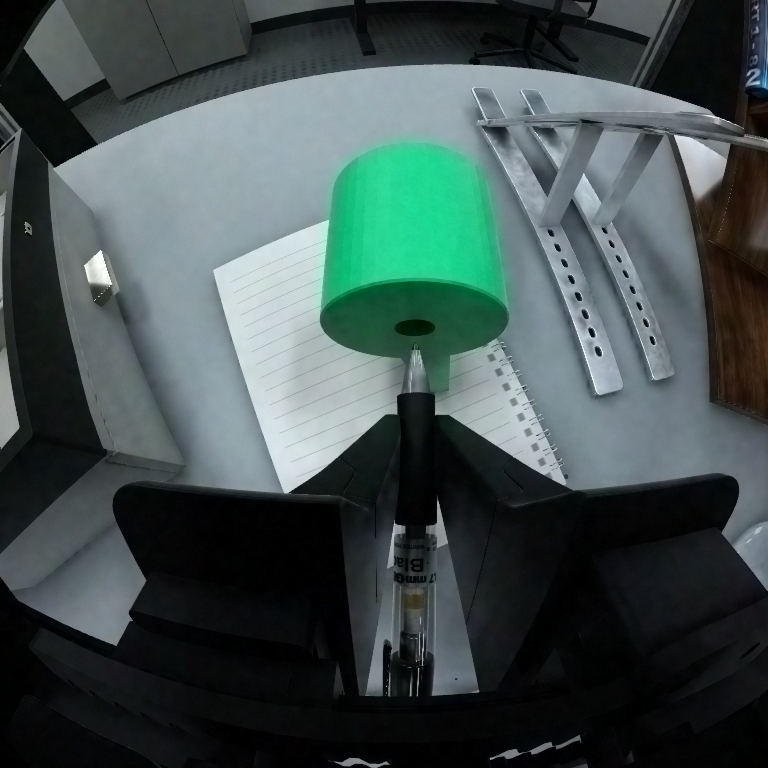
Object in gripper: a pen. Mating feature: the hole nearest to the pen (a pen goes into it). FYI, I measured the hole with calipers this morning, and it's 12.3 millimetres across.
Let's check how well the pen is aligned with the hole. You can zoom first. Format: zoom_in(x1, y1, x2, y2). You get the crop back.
zoom_in(310, 300, 520, 510)
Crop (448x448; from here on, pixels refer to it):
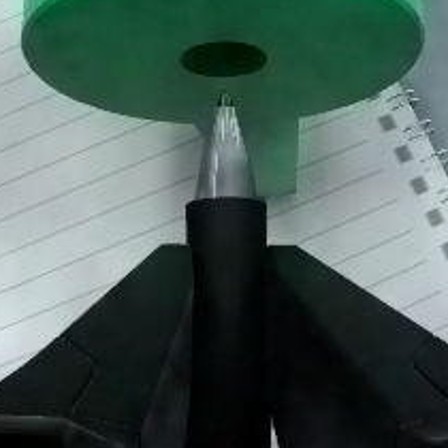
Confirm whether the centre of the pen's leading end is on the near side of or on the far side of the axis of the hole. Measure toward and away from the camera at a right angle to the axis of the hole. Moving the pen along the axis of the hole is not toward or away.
far side
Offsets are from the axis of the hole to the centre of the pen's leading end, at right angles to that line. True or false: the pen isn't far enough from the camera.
False
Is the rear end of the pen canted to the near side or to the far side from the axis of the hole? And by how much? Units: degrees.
far side, 1 degree
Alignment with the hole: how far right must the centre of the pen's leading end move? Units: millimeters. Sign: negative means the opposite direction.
0
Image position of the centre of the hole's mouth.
(223, 60)
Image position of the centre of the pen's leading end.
(225, 90)
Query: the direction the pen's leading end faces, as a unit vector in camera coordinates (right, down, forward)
[0.01, -0.97, 0.25]
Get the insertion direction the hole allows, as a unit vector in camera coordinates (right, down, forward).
[0.01, -0.96, 0.26]
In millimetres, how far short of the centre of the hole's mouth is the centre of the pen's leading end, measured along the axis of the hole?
3 mm
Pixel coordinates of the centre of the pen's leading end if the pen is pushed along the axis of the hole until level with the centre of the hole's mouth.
(224, 72)
